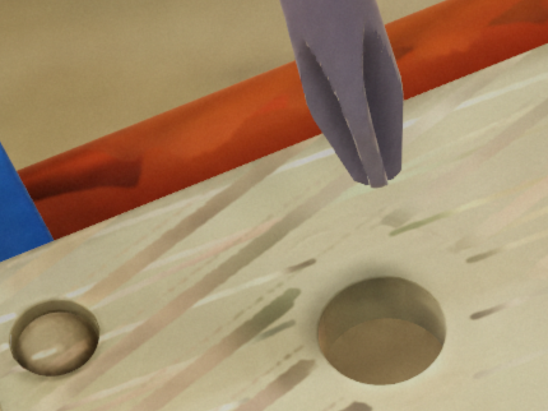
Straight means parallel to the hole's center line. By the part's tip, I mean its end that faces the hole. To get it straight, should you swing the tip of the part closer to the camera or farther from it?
farther
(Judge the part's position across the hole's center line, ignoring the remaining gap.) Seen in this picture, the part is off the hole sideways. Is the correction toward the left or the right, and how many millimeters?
Toward the left, 1.5 mm
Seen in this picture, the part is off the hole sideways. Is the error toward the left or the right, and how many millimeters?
Toward the right, 1.5 mm
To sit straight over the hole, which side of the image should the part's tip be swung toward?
Left
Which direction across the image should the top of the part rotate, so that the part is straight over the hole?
Right
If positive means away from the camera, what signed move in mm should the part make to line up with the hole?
-2.2 mm
